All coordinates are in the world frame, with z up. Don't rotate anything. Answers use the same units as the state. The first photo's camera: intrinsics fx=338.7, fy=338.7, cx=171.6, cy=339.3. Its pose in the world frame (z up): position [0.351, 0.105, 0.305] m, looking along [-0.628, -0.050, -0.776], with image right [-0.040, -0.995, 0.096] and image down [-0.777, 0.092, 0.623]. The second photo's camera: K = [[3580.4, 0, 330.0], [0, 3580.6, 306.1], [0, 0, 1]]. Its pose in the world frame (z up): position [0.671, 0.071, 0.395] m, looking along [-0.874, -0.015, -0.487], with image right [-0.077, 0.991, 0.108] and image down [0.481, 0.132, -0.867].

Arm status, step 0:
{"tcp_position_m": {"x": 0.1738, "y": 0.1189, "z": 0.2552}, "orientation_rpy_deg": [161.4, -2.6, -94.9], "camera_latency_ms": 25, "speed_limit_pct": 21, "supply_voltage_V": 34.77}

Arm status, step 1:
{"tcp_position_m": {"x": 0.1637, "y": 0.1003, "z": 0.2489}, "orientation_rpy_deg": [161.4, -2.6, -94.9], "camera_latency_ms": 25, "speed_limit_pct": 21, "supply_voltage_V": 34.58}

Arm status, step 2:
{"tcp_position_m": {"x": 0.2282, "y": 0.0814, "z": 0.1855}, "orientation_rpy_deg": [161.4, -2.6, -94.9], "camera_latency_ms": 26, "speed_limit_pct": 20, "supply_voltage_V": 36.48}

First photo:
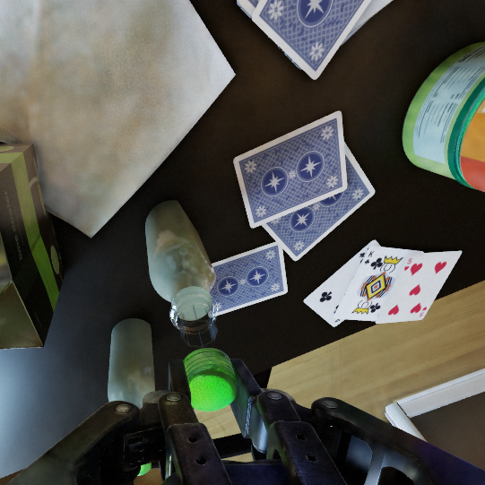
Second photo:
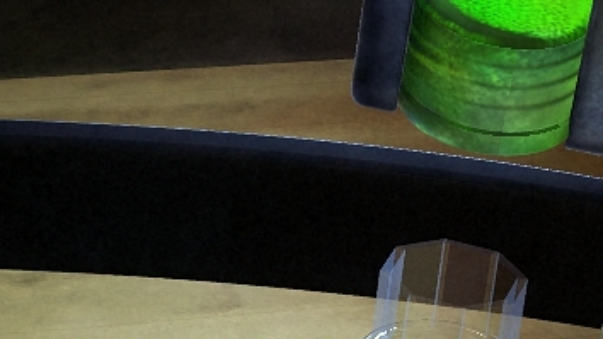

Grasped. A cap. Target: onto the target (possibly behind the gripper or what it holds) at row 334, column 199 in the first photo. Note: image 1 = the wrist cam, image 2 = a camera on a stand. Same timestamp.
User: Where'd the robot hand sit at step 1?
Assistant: {"x": 0.1637, "y": 0.1003, "z": 0.2489}
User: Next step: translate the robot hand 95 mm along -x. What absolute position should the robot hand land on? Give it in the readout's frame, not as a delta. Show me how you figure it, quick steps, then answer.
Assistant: Now at {"x": 0.2282, "y": 0.0814, "z": 0.1855}
Move by {"x": -0.0950, "y": 0.0000, "z": 0.0000}
x: 0.2282 - 0.0950 = 0.1332
y: 0.0814 + 0.0000 = 0.0814
z: 0.1855 + 0.0000 = 0.1855
Answer: {"x": 0.1332, "y": 0.0814, "z": 0.1855}
